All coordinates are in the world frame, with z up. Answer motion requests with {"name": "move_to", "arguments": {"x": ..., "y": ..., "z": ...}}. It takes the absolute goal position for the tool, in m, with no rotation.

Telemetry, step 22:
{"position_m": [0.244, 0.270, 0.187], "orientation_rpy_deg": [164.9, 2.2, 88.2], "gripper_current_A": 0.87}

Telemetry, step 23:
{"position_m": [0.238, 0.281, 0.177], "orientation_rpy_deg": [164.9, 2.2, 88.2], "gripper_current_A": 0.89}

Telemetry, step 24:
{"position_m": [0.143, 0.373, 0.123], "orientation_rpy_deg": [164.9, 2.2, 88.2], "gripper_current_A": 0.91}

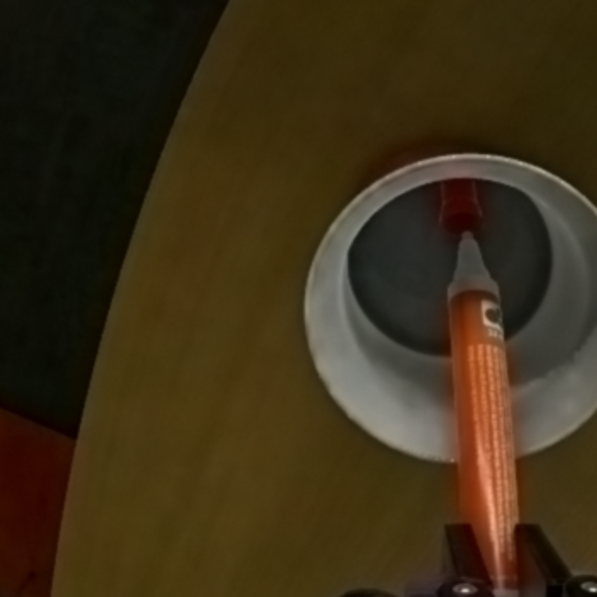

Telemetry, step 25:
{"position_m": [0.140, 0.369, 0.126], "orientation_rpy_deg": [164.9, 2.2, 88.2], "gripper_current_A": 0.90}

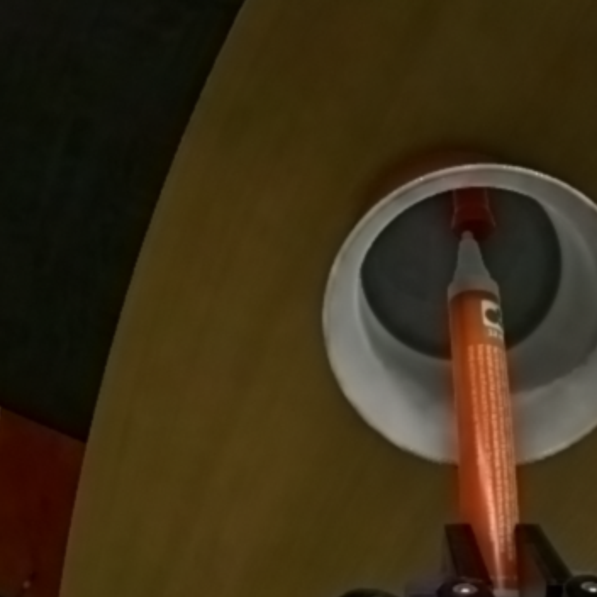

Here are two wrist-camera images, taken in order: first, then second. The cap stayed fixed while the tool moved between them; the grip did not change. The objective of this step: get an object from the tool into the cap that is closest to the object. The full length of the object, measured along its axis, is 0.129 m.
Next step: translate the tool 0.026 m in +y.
{"name": "move_to", "arguments": {"x": 0.140, "y": 0.395, "z": 0.126}}
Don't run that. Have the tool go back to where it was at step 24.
{"name": "move_to", "arguments": {"x": 0.143, "y": 0.373, "z": 0.123}}
